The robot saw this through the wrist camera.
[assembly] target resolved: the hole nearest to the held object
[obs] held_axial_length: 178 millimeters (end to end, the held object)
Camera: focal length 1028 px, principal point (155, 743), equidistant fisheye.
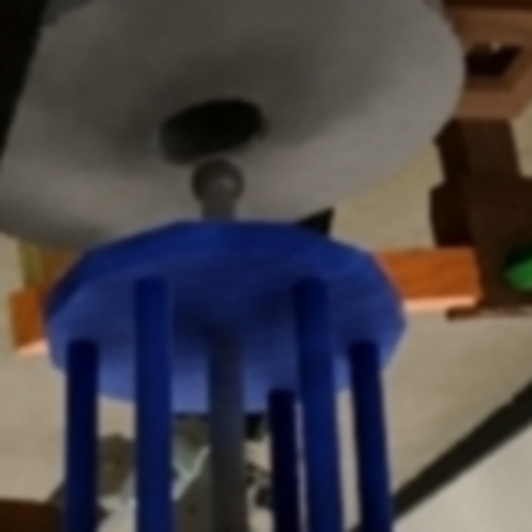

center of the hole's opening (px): (211, 133)
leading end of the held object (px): (216, 163)

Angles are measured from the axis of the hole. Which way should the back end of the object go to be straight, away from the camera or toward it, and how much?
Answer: Away from the camera, 7 degrees.

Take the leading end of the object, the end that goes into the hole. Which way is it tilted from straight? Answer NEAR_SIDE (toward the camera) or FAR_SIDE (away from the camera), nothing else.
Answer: FAR_SIDE
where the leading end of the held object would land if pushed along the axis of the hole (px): (208, 135)
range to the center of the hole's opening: 16.5 cm
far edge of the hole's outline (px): (219, 160)
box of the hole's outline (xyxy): [155, 101, 267, 163]
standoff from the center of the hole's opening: 5.4 mm
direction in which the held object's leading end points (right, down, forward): [-0.01, -1.00, 0.08]
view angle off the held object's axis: 53°
